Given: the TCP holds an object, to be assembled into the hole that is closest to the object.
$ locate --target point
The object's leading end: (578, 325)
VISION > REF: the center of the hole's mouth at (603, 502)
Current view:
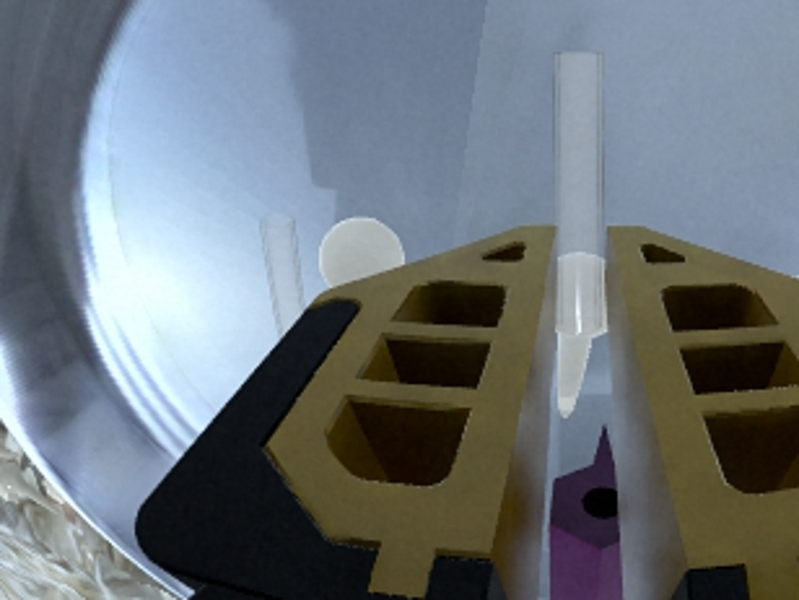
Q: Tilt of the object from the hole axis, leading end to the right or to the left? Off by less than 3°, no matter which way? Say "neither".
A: neither
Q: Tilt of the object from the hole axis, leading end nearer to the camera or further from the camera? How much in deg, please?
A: 12° nearer
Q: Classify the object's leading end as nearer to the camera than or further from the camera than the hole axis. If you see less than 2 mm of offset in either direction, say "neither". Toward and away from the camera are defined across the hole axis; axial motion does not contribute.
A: neither
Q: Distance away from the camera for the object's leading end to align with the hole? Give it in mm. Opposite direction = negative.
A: -1.5
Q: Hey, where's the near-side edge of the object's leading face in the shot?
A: (577, 335)
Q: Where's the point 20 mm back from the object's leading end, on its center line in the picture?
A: (578, 200)
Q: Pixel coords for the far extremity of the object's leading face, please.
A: (579, 315)
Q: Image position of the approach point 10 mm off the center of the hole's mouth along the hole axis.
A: (605, 471)
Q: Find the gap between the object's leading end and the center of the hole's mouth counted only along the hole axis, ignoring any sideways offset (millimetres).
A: 43.8
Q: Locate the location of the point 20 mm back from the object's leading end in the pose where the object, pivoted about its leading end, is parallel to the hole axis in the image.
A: (580, 211)
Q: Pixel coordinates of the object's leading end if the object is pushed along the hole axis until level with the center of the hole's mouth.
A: (574, 495)
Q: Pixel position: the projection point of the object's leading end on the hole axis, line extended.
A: (614, 332)
